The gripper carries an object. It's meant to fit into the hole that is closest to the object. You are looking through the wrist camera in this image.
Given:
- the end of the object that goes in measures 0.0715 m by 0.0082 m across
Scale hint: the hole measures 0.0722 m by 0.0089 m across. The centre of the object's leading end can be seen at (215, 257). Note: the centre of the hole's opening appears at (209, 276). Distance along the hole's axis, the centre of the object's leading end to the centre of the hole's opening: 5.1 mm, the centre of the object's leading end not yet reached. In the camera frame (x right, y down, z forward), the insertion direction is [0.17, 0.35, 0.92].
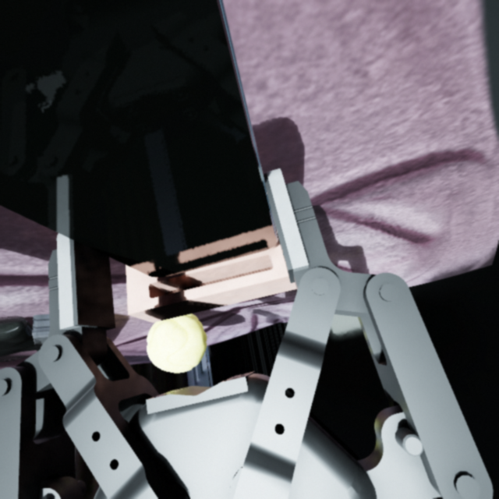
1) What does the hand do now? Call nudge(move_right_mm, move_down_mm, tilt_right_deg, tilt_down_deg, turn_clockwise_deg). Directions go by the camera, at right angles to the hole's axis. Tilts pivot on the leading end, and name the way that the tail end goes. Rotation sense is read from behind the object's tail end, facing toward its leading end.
nudge(-4.4, 9.3, -1, -4, 1)
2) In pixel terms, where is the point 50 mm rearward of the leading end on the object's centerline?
(183, 223)
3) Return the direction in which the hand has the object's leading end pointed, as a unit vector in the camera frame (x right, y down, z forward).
[0.16, 0.30, 0.94]
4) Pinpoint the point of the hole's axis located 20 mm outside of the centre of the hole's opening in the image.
(198, 265)
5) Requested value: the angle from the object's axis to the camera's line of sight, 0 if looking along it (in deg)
22°
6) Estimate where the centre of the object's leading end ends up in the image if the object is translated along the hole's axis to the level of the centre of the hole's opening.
(217, 260)
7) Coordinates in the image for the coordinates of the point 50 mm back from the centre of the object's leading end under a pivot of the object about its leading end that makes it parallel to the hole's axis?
(182, 217)
